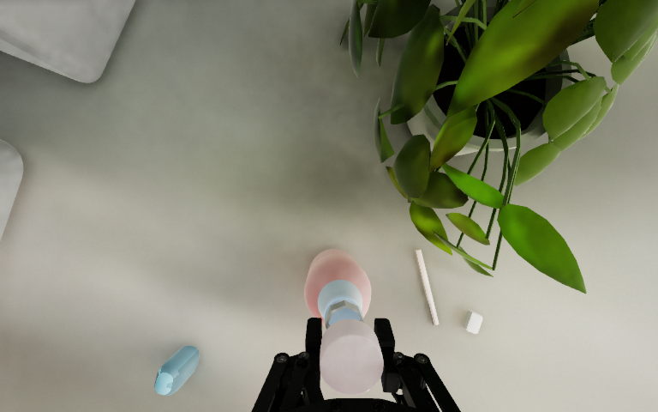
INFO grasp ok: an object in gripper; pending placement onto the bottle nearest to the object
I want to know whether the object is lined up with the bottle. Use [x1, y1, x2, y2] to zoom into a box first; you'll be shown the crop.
[290, 270, 400, 380]
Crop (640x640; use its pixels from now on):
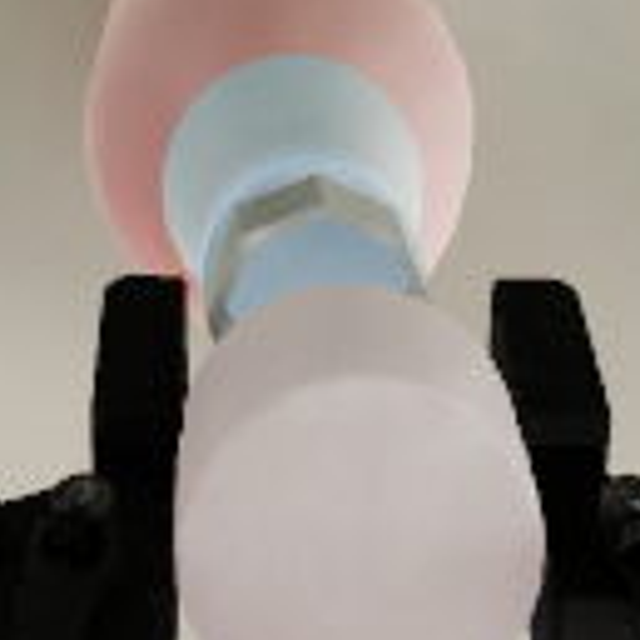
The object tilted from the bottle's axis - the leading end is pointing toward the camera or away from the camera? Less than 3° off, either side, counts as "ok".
Toward
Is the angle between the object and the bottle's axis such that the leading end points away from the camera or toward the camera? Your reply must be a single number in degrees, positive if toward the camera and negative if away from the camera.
8
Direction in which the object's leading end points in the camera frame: [0.00, -0.09, 1.00]
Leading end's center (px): [347, 446]
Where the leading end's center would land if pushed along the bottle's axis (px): [320, 326]
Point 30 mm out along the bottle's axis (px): [346, 431]
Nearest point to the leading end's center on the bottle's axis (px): [348, 441]
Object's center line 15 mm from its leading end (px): [359, 548]
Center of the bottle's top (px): [321, 321]
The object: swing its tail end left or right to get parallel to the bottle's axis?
Right
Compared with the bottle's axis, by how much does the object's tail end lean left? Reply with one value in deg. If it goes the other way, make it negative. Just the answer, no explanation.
3
